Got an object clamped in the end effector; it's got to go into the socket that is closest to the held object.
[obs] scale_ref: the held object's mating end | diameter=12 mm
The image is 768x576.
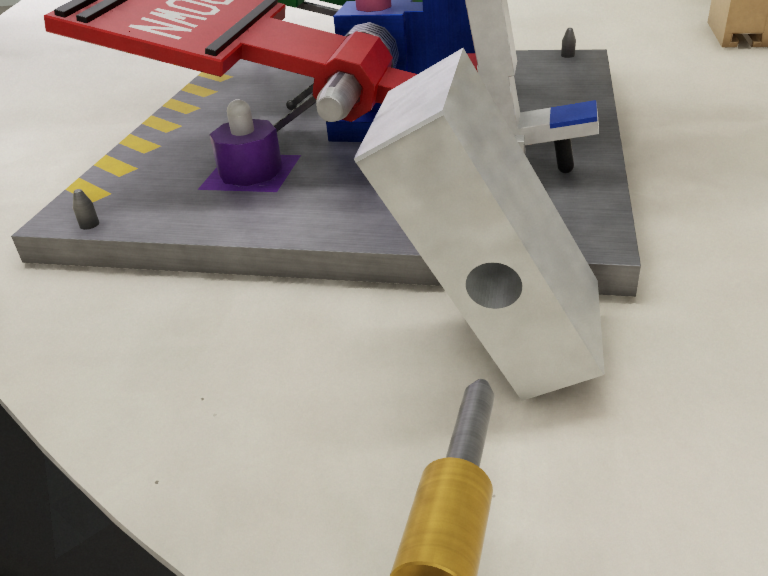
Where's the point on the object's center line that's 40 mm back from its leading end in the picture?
(444, 533)
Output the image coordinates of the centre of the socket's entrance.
(493, 286)
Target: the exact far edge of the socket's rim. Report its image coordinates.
(491, 308)
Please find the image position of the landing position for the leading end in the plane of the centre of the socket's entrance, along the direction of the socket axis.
(494, 286)
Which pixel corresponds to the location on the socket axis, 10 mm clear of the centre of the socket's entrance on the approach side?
(490, 311)
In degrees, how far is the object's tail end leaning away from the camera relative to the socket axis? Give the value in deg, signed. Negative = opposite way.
-8
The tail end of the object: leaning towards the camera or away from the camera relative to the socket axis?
towards
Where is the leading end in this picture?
(482, 384)
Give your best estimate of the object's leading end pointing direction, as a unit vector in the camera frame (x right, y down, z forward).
[0.26, -0.45, 0.85]
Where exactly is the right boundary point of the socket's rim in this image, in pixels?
(522, 289)
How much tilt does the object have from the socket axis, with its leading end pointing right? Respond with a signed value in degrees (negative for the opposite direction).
4
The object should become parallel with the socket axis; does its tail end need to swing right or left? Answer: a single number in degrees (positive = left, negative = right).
-4
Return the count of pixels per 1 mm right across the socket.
4.3
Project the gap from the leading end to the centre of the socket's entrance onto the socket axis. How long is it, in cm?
3.41 cm
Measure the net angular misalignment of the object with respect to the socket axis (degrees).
9°
